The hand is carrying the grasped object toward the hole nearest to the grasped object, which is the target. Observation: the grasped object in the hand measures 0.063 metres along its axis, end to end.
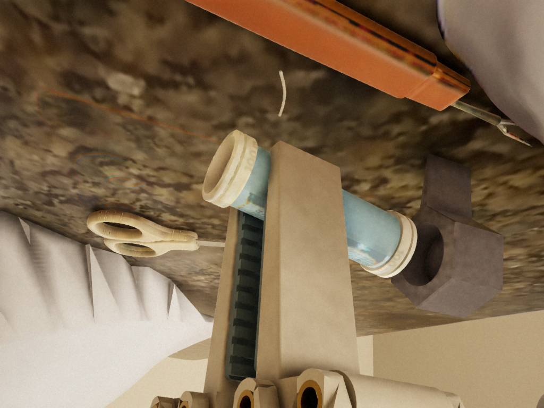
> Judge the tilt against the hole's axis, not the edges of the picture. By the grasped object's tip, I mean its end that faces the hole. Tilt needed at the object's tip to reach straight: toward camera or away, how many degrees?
Toward, 4°
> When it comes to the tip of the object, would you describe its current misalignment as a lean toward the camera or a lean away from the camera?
Away
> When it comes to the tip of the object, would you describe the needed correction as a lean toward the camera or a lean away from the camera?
Toward
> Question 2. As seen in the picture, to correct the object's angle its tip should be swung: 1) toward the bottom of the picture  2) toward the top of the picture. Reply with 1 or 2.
2
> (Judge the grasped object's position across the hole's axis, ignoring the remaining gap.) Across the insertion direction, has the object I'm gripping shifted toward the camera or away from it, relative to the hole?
It has shifted toward the camera.
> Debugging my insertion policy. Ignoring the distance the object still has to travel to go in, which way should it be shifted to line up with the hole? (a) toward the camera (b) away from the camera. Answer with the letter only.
b
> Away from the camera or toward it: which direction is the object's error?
Toward the camera.
